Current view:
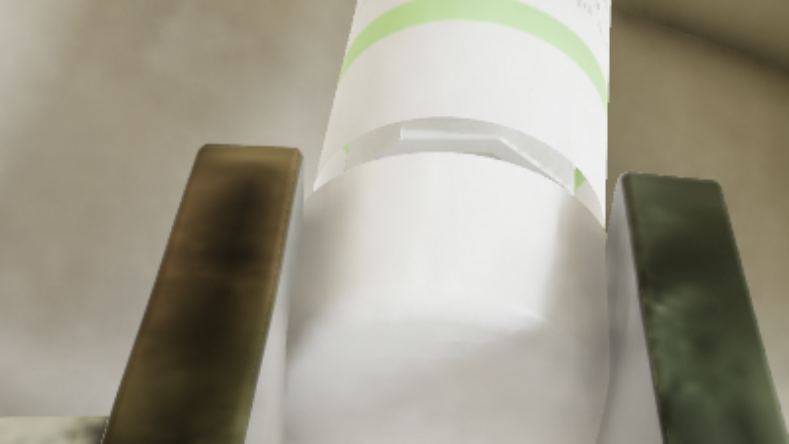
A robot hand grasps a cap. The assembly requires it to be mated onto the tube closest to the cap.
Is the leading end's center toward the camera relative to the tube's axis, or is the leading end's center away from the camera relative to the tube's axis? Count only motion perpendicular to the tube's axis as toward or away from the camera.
Toward
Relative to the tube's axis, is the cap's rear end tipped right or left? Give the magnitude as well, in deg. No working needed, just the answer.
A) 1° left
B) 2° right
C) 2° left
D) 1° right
B
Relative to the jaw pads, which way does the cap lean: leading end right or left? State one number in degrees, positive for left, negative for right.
-1
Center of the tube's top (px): (457, 224)
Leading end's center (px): (449, 269)
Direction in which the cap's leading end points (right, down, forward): [0.04, -0.70, 0.71]
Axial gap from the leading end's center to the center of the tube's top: 9.2 mm
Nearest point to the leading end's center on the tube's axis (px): (448, 308)
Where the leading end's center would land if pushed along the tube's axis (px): (459, 184)
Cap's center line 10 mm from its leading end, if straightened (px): (438, 373)
